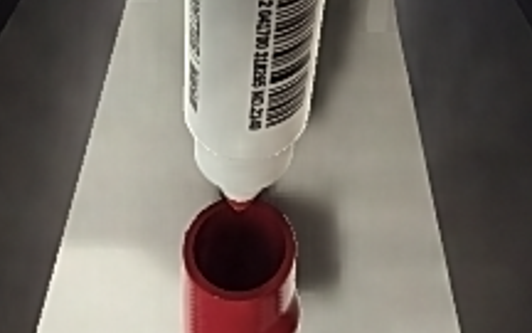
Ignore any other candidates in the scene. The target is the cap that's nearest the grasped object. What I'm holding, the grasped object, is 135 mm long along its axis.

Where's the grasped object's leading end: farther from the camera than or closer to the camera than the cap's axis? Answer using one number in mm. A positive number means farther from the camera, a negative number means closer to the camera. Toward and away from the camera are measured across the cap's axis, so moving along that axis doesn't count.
2.2
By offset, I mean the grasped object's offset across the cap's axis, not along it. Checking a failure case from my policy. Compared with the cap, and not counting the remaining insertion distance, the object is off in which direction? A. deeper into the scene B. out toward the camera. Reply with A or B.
A
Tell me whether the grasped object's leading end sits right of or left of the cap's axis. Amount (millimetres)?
left, 0.3 mm
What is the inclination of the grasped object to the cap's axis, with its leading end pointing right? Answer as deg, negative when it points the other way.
-1
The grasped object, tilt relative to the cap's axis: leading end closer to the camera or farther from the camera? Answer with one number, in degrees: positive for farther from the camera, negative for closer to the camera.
1
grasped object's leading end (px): (239, 206)
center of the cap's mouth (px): (239, 247)
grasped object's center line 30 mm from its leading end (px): (249, 75)
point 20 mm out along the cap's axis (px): (243, 166)
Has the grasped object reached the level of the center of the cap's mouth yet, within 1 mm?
no
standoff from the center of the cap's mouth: 6.6 mm
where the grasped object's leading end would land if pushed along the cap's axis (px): (238, 231)
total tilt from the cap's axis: 1 deg
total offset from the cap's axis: 2.2 mm
